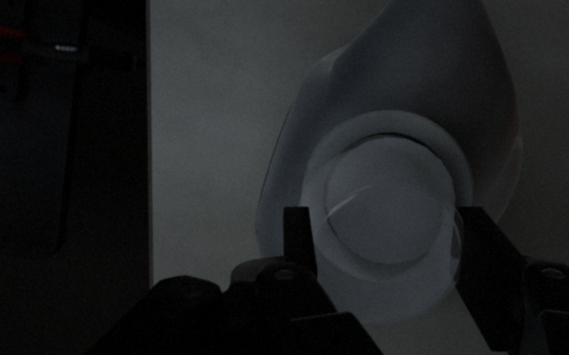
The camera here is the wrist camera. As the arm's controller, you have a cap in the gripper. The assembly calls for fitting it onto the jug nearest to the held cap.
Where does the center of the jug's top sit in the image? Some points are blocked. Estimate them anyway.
(390, 200)
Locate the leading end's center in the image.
(371, 217)
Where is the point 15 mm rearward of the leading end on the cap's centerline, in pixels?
(379, 239)
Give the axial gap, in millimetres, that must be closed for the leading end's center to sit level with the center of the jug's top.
Hard to tell when looking along the axis: roughly 0 to 16 mm. A side view would help.
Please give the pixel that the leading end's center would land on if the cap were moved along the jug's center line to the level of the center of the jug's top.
(370, 214)
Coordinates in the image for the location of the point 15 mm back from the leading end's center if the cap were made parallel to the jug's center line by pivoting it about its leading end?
(374, 224)
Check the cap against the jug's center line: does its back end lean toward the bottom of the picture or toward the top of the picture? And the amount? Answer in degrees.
down, 16°
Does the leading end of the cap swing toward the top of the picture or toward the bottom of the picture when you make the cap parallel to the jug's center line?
down
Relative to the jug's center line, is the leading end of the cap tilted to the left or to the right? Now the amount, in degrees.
left, 6°
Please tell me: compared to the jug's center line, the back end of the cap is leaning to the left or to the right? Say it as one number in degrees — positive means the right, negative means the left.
+6
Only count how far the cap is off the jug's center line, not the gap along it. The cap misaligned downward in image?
Yes
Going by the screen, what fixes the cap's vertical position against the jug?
Bring it higher
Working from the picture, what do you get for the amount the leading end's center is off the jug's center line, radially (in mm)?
8 mm
